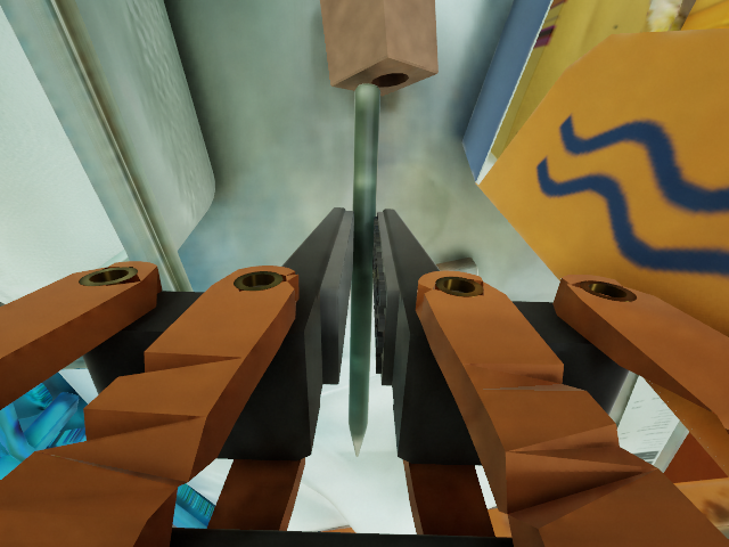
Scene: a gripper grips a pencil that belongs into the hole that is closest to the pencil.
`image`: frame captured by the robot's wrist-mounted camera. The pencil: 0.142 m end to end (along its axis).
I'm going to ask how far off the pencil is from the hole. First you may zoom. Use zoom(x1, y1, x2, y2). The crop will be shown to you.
zoom(290, 50, 460, 220)
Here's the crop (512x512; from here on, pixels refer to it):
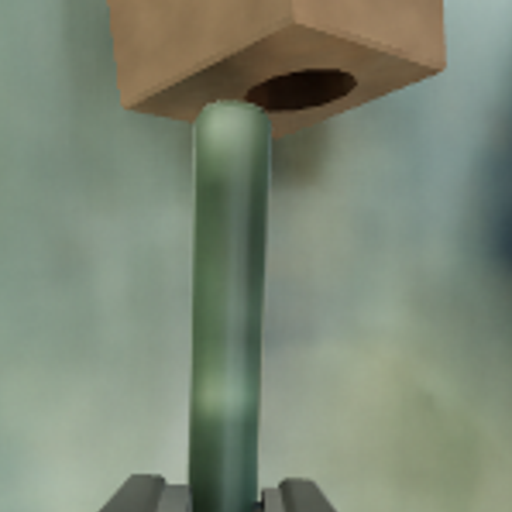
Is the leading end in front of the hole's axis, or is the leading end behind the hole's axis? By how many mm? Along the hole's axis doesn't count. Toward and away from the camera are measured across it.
in front, 9 mm
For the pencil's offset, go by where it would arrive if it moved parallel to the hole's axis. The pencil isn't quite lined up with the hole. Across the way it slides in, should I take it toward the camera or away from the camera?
away
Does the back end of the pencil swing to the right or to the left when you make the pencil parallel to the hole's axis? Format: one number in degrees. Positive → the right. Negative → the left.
8
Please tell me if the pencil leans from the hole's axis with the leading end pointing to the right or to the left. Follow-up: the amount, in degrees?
right, 8°
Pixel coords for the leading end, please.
[233, 112]
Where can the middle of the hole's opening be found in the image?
[299, 91]
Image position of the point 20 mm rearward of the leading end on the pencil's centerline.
[227, 311]
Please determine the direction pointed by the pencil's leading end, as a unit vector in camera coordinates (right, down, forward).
[0.03, -0.97, -0.23]
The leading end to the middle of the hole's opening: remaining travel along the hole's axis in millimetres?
4 mm
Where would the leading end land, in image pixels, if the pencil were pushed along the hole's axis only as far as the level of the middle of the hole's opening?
[229, 72]
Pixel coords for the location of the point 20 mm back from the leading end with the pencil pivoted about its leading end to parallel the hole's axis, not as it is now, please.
[252, 310]
